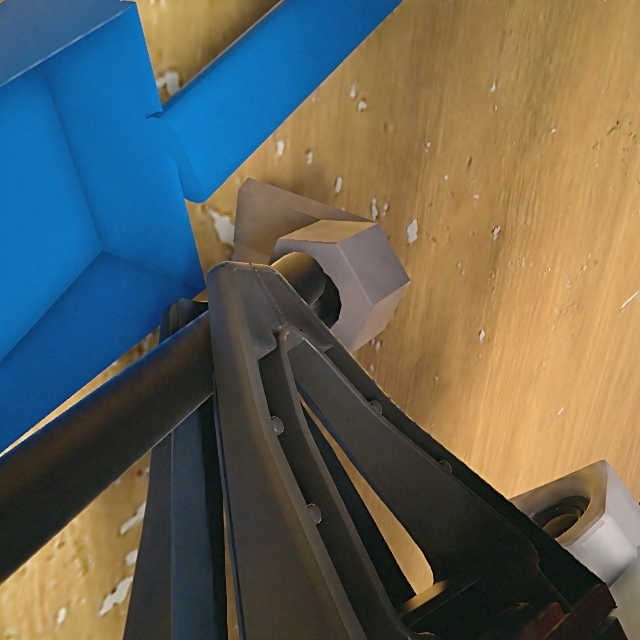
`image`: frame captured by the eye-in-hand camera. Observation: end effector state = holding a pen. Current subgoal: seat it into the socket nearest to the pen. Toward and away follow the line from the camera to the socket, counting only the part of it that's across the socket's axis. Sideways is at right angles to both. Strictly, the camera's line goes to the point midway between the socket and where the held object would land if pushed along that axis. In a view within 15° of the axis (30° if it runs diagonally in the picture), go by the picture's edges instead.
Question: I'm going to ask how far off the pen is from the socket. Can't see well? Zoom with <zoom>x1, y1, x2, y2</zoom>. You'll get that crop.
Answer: <zoom>200, 150, 420, 370</zoom>
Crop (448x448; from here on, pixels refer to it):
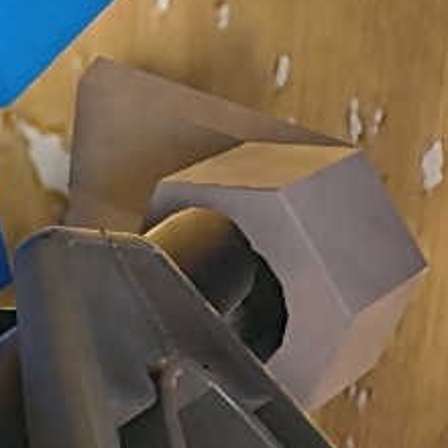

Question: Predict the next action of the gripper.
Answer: Swing the pen's back end 6 degrees up in the image and 6 degrees away from the camera, pivoting on its leading end. Move the pen 5.0 mm down in the image and 3.6 mm away from the camera. Then guide it straight in.

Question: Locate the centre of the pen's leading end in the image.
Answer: (209, 256)

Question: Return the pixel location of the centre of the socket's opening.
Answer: (225, 304)

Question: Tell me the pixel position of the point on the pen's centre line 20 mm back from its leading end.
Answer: (118, 329)

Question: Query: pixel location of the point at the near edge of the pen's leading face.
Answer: (251, 232)

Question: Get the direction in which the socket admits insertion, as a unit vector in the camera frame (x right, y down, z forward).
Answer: [0.52, -0.32, 0.79]

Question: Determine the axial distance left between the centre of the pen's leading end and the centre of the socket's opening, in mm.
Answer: 3.3

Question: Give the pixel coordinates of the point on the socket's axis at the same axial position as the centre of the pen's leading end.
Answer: (208, 314)

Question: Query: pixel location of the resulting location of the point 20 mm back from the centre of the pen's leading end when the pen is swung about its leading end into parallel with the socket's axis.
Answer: (89, 318)

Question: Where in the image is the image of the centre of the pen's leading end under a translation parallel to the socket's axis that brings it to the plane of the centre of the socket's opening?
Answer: (226, 247)
